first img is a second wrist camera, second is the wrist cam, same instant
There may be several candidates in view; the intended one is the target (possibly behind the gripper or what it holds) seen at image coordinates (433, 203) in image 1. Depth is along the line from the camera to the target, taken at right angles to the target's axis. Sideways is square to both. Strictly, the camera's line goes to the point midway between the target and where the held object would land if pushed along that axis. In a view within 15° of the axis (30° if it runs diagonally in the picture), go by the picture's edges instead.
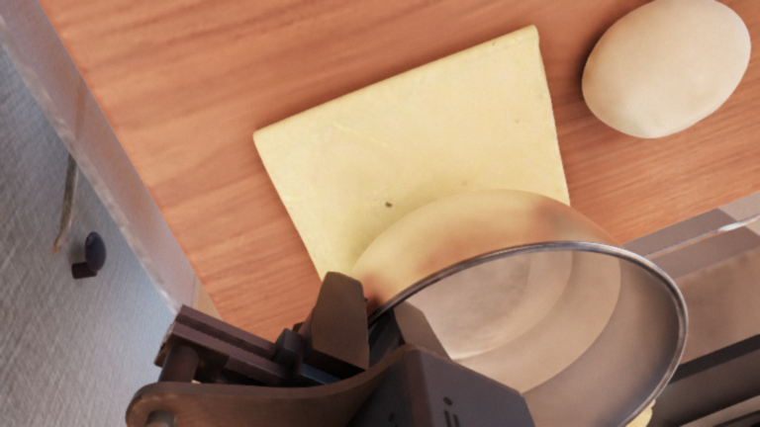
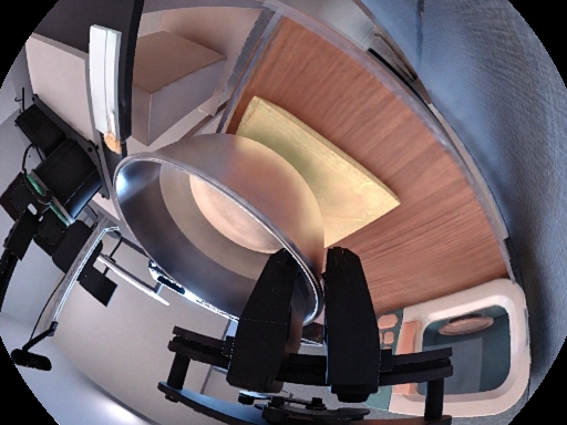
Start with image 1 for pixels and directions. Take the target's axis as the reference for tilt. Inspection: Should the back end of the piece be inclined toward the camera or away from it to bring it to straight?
The back end should be inclined 6° toward the camera.

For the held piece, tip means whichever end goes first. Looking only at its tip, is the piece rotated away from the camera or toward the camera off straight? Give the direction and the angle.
Toward the camera, 6°

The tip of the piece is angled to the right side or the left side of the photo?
It is angled to the right side.

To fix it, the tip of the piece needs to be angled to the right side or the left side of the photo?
It needs to be angled to the left side.

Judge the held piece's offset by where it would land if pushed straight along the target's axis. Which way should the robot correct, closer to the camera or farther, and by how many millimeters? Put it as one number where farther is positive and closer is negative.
-26 mm
